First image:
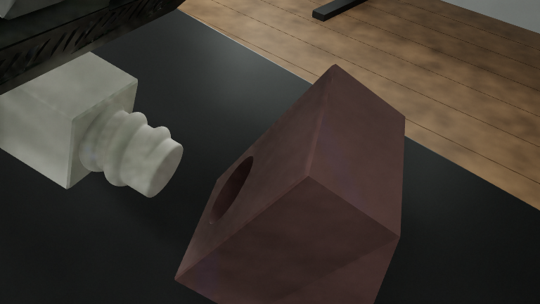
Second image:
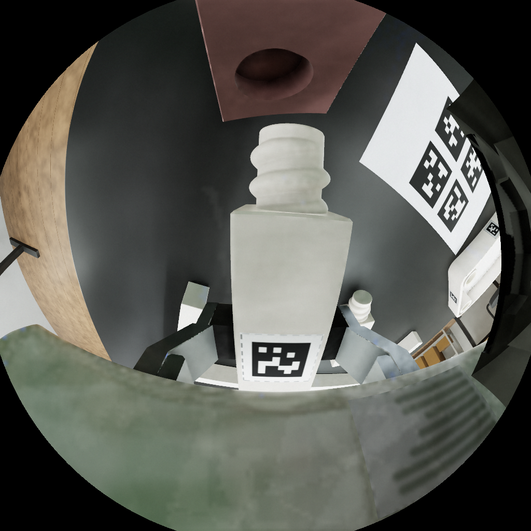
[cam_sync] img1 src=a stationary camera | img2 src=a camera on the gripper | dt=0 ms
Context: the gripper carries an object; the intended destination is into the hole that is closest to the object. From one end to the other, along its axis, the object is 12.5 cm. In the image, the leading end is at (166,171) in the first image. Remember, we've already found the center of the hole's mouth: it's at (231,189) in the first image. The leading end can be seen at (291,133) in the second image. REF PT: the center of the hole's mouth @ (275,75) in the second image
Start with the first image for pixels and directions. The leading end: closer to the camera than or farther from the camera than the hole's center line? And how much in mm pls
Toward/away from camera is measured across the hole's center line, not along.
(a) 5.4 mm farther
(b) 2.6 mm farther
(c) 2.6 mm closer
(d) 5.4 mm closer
a
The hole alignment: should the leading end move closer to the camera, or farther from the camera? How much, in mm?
5.4 mm closer
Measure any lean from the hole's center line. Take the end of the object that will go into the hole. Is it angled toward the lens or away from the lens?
Toward the lens
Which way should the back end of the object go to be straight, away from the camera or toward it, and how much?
Toward the camera, 21 degrees.
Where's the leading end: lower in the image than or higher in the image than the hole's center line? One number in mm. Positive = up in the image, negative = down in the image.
-6.3
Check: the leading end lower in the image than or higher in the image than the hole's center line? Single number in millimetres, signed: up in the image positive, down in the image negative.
-6.3
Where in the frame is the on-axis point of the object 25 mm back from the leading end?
(104,134)
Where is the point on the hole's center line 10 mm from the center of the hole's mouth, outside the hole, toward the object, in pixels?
(205,173)
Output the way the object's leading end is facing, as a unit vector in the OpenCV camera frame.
[0.86, 0.50, -0.10]
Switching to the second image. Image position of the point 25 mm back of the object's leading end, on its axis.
(288,208)
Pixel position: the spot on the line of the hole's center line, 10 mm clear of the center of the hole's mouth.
(282,94)
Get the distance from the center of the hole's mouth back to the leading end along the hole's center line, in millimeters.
20.6
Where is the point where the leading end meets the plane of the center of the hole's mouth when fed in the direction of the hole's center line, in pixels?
(277,91)
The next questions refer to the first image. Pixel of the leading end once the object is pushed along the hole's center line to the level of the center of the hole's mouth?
(218,203)
